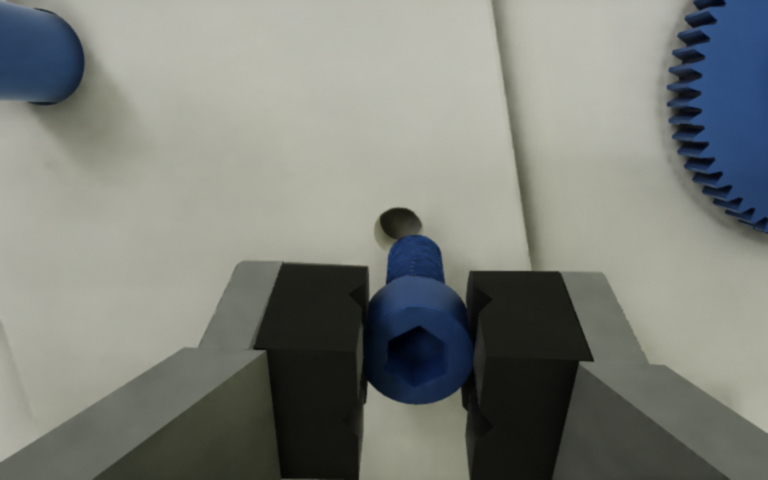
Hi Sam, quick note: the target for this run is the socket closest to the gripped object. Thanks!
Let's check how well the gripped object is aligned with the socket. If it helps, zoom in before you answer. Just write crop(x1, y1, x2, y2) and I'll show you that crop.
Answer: crop(320, 160, 520, 360)
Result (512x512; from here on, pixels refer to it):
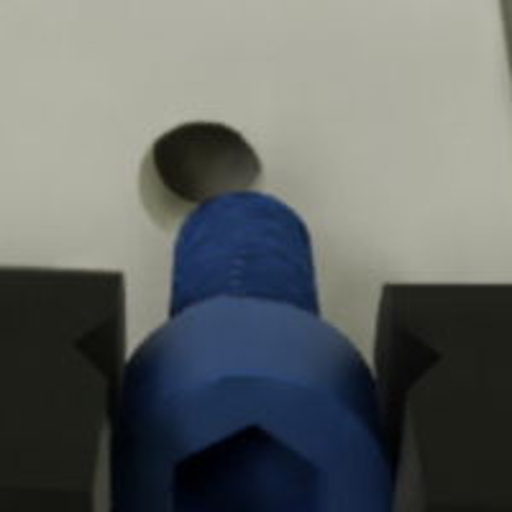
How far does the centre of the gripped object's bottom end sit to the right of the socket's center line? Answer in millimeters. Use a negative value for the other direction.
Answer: +3.3
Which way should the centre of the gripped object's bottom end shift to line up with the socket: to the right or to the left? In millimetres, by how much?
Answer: 3.3 mm left
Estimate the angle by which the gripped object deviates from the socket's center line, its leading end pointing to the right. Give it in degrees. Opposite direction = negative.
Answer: -1
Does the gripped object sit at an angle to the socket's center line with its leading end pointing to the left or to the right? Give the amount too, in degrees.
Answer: 1° left
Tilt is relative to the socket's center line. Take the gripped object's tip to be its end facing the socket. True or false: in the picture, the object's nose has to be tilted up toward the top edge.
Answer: False
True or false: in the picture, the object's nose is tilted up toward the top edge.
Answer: True
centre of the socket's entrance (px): (201, 183)
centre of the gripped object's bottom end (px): (242, 250)
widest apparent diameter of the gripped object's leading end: 137 px
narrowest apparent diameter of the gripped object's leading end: 125 px
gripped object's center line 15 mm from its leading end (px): (244, 366)
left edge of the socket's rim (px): (139, 182)
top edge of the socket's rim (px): (201, 121)
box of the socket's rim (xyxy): [140, 122, 263, 243]
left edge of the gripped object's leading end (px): (173, 249)
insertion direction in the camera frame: [0.06, -0.21, 0.98]
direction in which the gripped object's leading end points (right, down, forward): [0.04, -0.36, 0.93]
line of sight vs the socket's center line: 11°
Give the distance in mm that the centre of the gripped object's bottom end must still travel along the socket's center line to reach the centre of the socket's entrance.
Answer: Can't tell exactly when looking along the axis: roughly 16 to 29 mm. A look from the side would help.
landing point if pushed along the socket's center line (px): (246, 182)
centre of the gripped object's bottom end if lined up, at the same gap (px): (187, 251)
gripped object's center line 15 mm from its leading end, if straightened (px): (238, 321)
